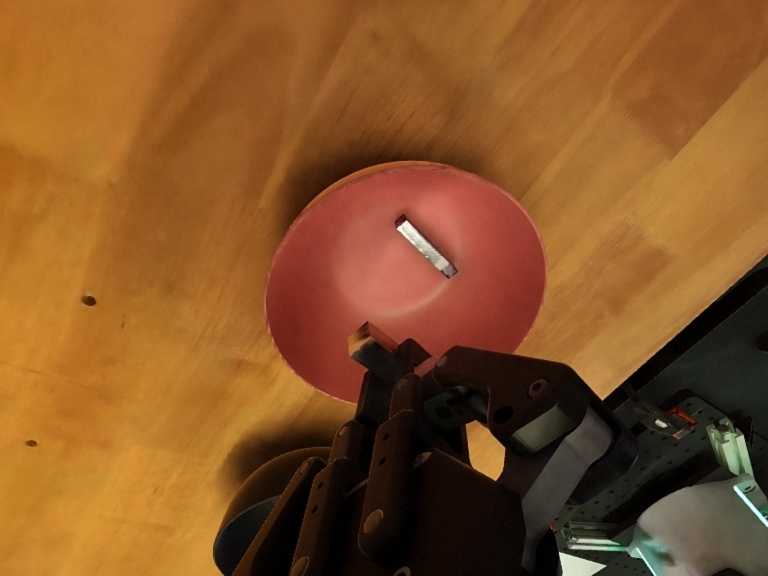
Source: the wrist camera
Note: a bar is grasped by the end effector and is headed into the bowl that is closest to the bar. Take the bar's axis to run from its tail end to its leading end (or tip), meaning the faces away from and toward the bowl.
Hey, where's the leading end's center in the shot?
(401, 362)
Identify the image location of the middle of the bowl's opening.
(410, 308)
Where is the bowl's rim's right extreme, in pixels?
(545, 266)
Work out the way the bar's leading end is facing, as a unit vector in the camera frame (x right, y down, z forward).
[-0.13, -0.53, 0.84]
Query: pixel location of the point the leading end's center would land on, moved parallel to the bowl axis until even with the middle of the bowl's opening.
(383, 293)
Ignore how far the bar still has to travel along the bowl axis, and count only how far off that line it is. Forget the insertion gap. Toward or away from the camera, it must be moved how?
Away from the camera
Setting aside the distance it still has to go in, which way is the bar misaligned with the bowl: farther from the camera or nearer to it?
Nearer
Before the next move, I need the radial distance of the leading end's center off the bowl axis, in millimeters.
20.4 mm
